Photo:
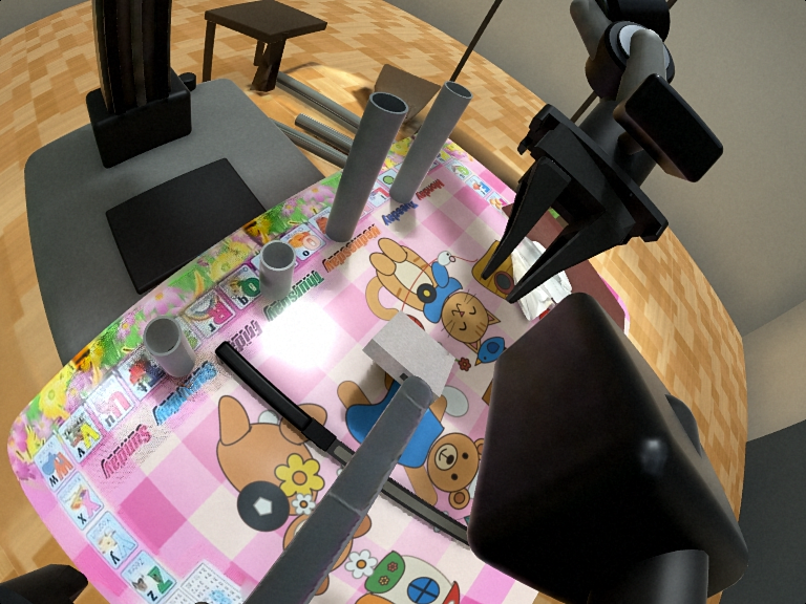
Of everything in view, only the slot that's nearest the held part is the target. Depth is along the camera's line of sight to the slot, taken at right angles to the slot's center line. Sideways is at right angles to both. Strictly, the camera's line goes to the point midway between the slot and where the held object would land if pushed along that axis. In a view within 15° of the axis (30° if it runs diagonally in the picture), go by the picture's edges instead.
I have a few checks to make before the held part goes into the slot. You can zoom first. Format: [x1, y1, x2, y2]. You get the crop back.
[320, 320, 470, 470]
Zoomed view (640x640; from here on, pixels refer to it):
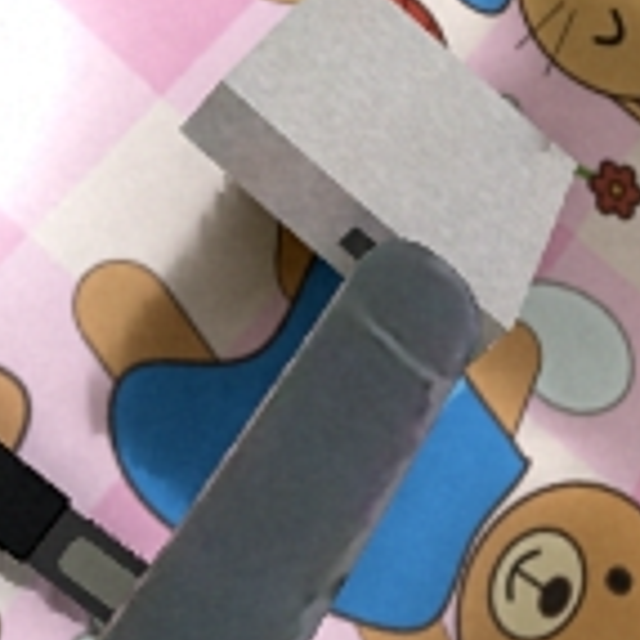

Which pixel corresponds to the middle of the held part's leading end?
(441, 266)

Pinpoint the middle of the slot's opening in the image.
(400, 281)

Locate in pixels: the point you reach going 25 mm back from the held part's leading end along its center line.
(363, 395)

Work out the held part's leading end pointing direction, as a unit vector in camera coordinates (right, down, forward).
[0.42, -0.47, 0.78]

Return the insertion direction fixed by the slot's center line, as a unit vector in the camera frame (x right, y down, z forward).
[0.31, -0.29, 0.91]

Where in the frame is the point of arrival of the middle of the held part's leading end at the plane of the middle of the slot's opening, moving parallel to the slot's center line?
(441, 265)

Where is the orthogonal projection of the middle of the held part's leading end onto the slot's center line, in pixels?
(399, 283)

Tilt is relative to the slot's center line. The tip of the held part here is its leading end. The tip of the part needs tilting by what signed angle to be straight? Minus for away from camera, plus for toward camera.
-14°

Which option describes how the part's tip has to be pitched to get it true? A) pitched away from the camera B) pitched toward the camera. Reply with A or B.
A

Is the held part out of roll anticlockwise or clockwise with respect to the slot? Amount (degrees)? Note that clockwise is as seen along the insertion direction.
2° clockwise

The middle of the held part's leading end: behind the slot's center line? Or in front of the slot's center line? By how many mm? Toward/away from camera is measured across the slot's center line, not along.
6 mm in front

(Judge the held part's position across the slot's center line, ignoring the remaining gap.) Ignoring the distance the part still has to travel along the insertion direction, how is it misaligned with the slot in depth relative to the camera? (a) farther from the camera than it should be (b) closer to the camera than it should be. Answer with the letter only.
b
